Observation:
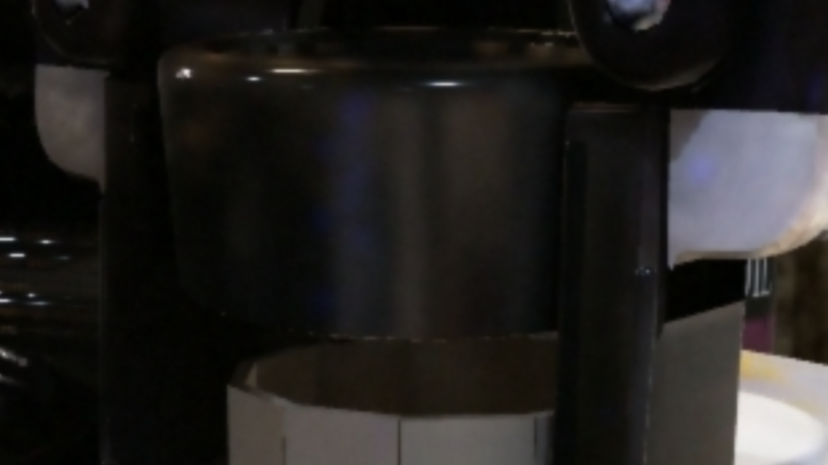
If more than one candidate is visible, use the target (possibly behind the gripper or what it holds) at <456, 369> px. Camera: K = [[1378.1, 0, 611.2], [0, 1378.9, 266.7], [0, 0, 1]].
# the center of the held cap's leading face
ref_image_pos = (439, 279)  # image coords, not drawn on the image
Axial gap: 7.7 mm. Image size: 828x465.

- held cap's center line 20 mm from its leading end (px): (429, 55)
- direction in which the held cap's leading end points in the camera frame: [0.02, 0.97, 0.22]
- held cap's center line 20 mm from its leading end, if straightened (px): (439, 55)
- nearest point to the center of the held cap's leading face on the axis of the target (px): (456, 284)
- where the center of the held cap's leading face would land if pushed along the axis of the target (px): (439, 363)
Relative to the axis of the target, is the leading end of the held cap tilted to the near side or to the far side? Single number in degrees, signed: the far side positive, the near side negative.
6
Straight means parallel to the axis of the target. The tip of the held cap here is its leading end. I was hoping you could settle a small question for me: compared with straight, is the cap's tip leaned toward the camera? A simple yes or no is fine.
No
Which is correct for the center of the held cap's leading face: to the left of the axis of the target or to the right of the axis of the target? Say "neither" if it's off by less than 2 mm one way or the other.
neither
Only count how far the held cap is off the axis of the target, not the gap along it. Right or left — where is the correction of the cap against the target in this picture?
Right
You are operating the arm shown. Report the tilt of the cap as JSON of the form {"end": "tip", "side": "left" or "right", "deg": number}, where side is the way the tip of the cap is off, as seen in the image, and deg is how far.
{"end": "tip", "side": "right", "deg": 3}
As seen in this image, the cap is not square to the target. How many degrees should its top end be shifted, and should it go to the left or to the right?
3 degrees, to the right
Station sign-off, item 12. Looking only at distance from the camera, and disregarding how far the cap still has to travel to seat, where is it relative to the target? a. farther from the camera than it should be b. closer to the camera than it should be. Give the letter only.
a
